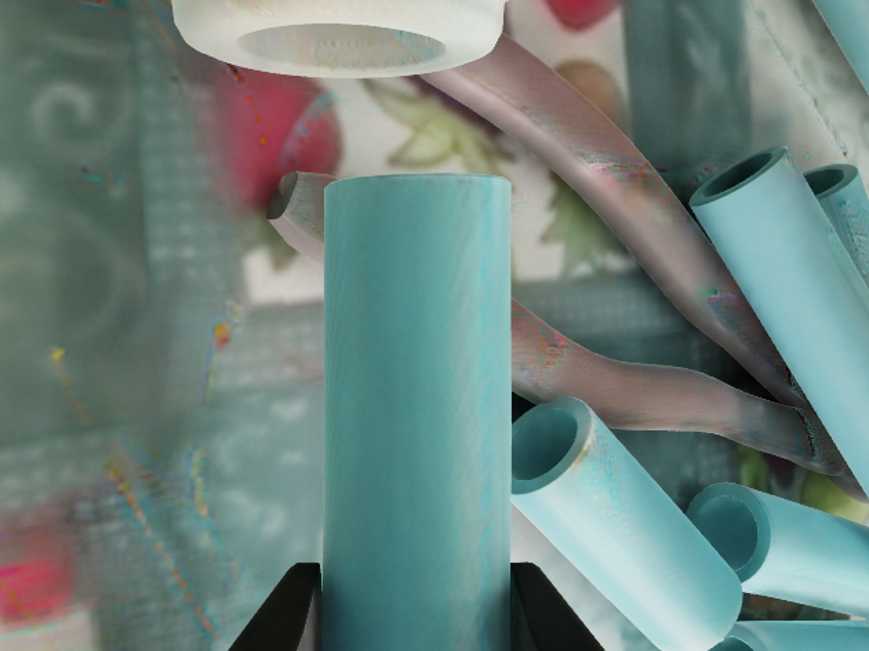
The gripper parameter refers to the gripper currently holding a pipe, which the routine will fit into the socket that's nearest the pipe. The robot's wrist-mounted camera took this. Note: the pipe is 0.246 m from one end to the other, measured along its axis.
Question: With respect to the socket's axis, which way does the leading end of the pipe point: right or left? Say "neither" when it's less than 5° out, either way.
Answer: neither
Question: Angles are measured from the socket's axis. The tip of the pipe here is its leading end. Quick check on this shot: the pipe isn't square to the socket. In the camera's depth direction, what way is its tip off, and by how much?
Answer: Away from the camera, 3°
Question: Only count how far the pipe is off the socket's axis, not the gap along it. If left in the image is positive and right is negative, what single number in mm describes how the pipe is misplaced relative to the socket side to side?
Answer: -8.4 mm
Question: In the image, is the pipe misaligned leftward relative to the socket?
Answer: No
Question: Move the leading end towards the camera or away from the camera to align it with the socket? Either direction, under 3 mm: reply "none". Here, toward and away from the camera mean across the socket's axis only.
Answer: none
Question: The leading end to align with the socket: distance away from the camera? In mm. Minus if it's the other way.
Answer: -1.5
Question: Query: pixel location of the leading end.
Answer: (417, 179)
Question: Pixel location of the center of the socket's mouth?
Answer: (342, 49)
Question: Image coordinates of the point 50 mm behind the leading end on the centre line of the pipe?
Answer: (415, 623)
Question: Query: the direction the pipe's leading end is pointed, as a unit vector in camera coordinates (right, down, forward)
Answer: [0.00, -1.00, 0.00]
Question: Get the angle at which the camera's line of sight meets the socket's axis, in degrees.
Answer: 77°
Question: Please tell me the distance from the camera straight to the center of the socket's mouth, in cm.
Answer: 10.7 cm
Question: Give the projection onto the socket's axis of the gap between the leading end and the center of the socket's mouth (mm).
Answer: 13.9 mm
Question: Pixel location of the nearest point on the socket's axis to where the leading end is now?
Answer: (342, 177)
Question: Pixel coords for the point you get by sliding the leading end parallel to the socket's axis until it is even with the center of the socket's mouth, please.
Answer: (417, 53)
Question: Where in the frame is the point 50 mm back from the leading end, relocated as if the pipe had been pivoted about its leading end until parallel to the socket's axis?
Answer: (417, 614)
